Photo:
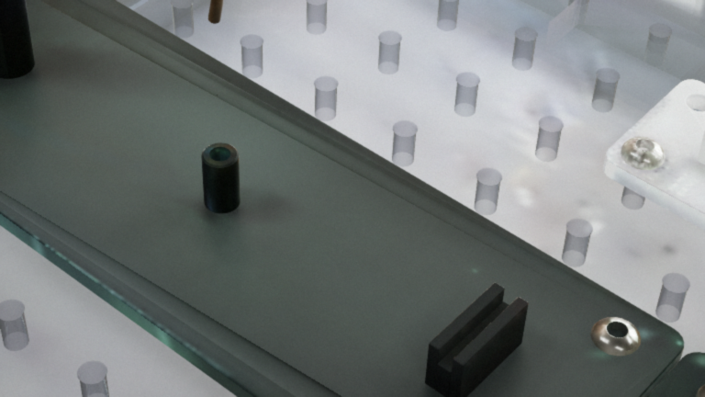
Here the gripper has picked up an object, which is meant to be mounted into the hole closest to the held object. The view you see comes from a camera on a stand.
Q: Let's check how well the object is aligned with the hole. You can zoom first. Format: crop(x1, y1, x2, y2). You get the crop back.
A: crop(80, 0, 310, 230)
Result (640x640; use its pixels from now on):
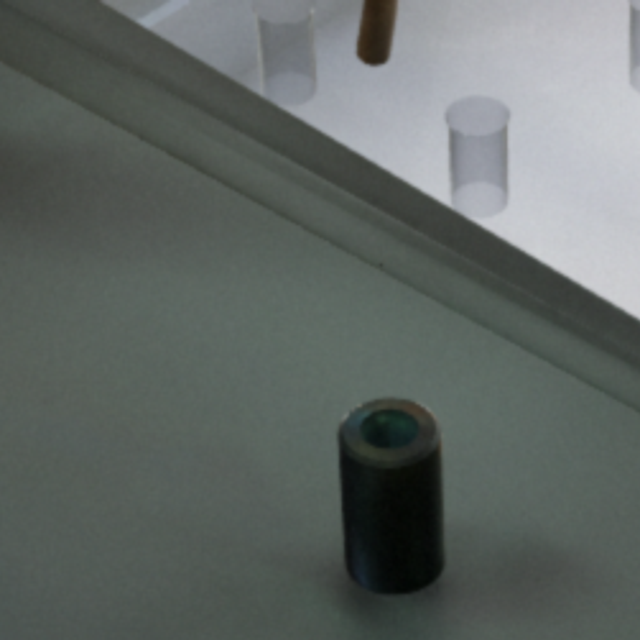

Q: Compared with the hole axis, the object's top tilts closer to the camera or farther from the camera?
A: Closer

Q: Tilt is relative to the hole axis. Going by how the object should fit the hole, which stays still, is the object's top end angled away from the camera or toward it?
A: The top end is angled 9.8 degrees toward the camera.

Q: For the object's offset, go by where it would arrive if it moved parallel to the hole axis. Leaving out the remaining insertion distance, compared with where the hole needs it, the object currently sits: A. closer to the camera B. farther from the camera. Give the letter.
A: B

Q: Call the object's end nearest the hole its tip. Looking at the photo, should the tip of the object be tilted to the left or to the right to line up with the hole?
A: To the right.

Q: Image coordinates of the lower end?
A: (372, 55)

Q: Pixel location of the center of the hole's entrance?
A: (389, 429)

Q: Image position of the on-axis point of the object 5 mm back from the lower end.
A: (380, 6)

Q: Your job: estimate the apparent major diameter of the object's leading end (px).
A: 35 px

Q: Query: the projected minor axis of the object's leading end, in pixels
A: 25 px

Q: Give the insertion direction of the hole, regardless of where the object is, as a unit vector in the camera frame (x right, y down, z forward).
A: [-0.03, 0.72, 0.69]

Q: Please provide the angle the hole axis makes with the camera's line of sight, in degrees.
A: 47.9 deg

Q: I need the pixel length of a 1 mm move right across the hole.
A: 13.0

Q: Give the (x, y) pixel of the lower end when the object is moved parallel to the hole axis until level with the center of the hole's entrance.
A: (388, 414)
